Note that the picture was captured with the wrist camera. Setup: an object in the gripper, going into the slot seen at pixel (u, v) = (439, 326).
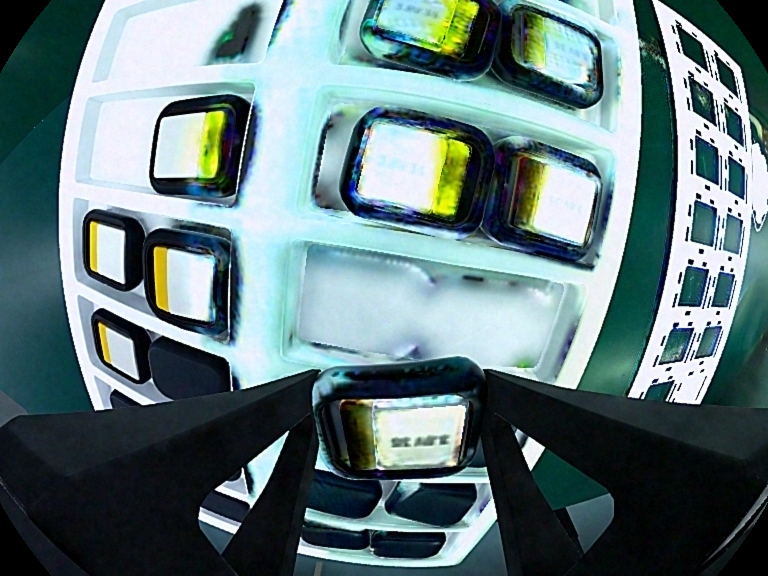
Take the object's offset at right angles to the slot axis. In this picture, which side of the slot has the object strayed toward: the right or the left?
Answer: It has strayed toward the left.
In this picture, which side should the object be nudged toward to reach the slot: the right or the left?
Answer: It should be nudged toward the right.
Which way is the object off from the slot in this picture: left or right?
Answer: left
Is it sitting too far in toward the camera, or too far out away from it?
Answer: Too far out away from it
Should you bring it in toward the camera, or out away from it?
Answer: In toward the camera
